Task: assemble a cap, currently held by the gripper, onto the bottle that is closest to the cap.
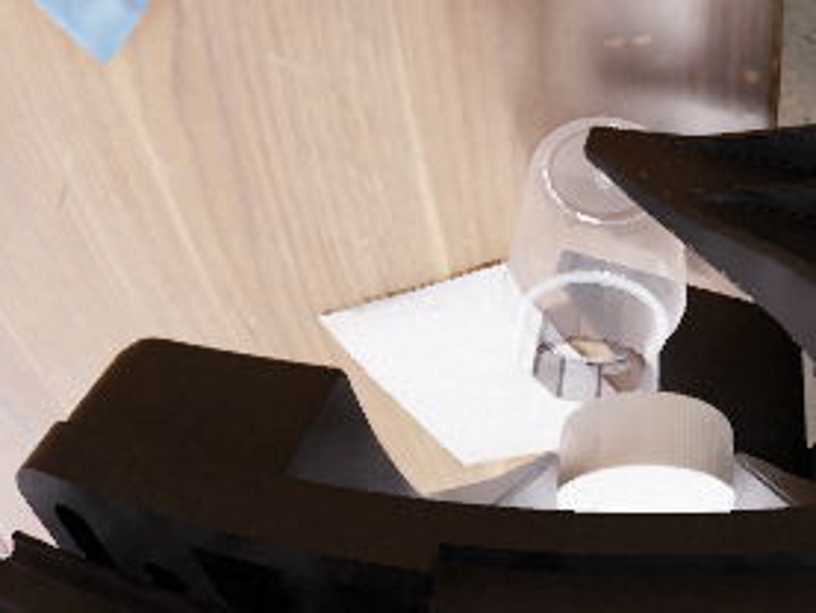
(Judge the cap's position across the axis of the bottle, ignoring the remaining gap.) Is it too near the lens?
No

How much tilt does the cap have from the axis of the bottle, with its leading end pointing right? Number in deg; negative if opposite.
-1

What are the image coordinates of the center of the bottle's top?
[586, 373]

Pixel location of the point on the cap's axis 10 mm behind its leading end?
[645, 476]

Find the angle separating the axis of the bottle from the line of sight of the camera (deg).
52

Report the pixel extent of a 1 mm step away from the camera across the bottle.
2.7

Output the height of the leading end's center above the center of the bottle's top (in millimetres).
14.4

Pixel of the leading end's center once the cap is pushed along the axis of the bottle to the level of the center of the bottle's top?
[647, 387]
